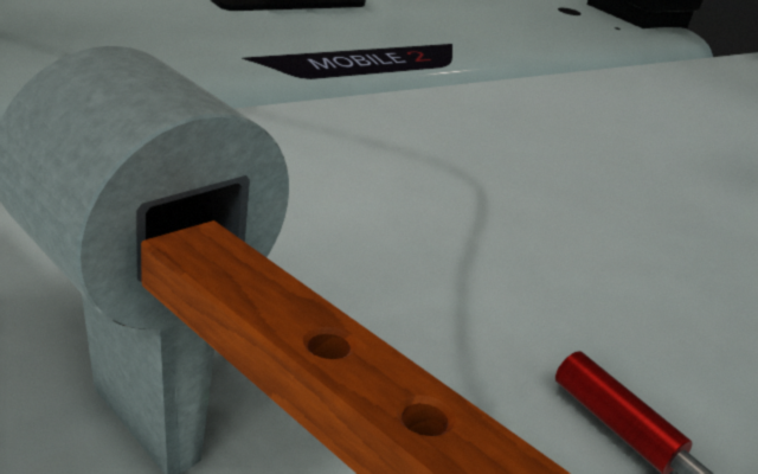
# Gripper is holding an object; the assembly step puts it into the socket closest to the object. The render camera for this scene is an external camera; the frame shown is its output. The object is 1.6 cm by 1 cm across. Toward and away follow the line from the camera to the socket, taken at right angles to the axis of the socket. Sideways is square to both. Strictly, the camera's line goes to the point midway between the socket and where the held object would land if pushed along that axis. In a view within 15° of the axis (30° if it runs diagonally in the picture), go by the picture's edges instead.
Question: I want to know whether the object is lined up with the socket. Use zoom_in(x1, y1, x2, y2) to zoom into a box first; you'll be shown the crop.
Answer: zoom_in(0, 60, 400, 460)
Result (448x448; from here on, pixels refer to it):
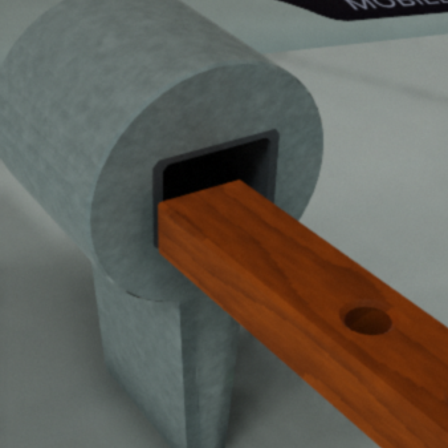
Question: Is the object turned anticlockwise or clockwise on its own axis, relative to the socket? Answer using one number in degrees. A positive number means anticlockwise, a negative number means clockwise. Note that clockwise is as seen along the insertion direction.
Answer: -2
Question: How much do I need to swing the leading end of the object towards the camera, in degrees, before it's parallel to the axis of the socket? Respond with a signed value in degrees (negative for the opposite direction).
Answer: 2
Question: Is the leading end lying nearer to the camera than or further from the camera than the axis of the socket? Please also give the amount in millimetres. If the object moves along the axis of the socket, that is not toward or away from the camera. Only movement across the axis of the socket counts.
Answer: 2.7 mm nearer
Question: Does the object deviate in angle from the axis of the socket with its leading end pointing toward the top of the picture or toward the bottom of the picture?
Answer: Down
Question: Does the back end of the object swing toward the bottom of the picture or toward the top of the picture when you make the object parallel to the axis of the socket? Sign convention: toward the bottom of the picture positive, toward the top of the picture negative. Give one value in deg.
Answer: 3
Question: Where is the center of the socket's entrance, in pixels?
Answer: x=218, y=188
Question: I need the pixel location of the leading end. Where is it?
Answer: x=199, y=214
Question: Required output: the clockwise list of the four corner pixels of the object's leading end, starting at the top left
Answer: x=155, y=200, x=240, y=176, x=238, y=227, x=156, y=254
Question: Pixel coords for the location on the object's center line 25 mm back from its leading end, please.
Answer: x=290, y=286
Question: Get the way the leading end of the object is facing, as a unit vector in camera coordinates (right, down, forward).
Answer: [-0.70, -0.42, 0.58]
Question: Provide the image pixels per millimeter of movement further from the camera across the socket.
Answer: 4.1
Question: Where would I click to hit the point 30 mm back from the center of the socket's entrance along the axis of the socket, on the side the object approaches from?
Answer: x=325, y=279
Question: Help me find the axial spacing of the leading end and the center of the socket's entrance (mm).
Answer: 3.6
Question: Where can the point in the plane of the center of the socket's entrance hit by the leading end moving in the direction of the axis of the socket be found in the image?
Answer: x=187, y=204
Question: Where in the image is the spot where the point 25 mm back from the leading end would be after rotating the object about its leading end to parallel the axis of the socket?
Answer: x=288, y=295
